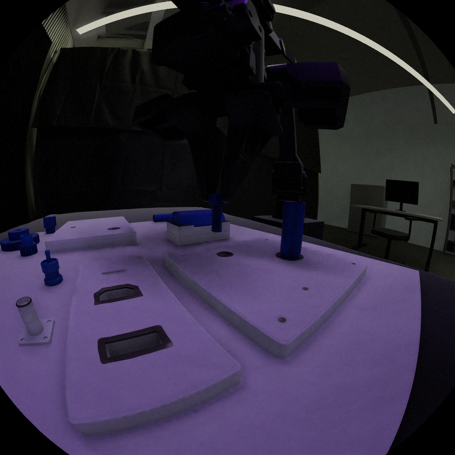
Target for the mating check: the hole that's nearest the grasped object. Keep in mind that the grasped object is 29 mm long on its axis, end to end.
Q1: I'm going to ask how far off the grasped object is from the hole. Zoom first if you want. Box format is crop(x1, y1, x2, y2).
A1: crop(160, 190, 260, 290)
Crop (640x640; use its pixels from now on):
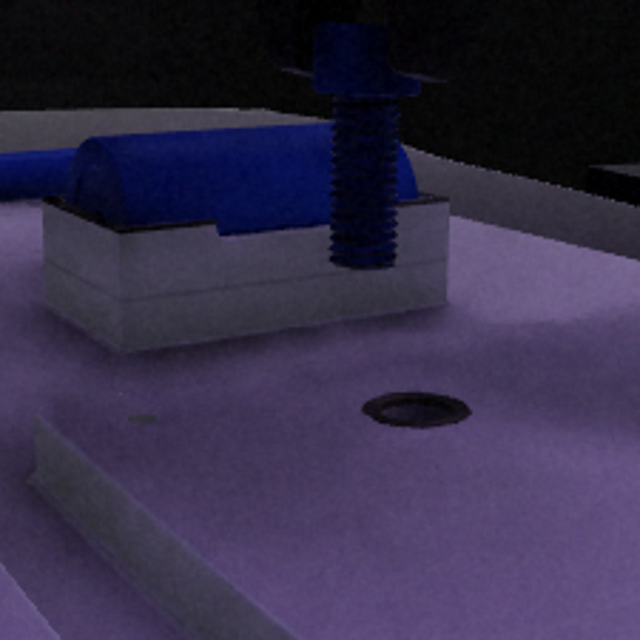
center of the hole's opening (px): (416, 409)
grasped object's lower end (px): (362, 264)
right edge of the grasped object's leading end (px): (397, 265)
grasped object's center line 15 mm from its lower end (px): (367, 139)
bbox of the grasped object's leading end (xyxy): [328, 257, 396, 271]
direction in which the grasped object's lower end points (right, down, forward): [-0.05, 0.98, 0.17]
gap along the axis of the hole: 15.8 mm
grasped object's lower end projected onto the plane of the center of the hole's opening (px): (361, 390)
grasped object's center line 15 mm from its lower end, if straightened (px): (364, 139)
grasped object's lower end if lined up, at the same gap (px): (419, 277)

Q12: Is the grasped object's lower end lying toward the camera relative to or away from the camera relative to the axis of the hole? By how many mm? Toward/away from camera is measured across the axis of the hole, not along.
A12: 7.0 mm away
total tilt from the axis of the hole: 2°
